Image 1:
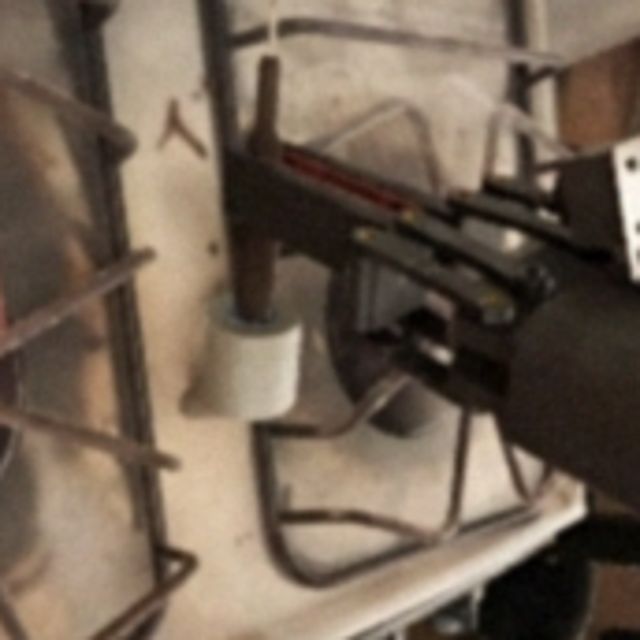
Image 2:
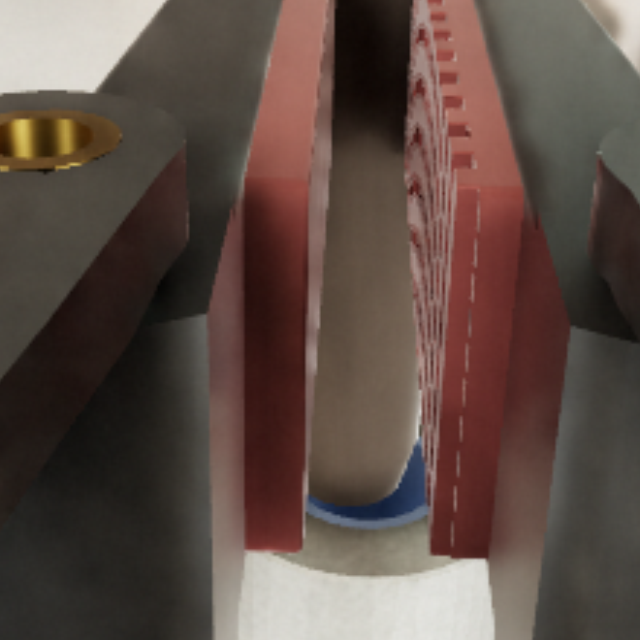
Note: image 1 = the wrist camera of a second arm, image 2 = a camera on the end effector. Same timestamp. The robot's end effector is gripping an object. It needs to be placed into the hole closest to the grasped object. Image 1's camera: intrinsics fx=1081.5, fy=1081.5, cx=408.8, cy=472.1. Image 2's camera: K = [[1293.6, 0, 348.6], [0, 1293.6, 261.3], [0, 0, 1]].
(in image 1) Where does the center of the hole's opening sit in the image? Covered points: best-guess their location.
(253, 313)
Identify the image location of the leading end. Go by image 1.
(253, 316)
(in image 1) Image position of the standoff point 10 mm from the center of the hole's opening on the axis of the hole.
(254, 289)
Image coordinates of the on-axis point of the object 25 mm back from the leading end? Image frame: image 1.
(257, 255)
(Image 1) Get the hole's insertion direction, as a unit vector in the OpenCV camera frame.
[-0.14, 0.78, 0.61]
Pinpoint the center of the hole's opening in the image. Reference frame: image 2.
(365, 472)
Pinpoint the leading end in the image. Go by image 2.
(347, 478)
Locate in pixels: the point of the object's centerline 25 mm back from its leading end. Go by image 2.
(358, 286)
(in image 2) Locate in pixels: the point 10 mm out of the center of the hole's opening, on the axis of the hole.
(369, 399)
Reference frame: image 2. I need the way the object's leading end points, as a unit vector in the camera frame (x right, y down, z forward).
[-0.04, 0.87, 0.49]
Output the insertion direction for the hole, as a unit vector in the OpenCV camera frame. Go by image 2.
[-0.04, 0.88, 0.48]
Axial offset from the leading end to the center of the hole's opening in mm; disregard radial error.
0.3 mm
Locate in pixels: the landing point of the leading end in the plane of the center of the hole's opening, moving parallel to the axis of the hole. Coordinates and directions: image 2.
(347, 480)
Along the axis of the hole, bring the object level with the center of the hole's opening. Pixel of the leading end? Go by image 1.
(252, 316)
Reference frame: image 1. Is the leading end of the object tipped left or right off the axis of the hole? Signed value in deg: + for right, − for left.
-1
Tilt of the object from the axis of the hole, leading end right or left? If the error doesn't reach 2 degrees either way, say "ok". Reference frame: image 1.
ok
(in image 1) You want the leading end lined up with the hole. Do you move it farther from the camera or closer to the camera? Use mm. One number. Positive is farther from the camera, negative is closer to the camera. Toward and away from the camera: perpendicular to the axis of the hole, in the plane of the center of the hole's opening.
2.6
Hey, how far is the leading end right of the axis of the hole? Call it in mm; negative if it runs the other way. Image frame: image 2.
-1.9
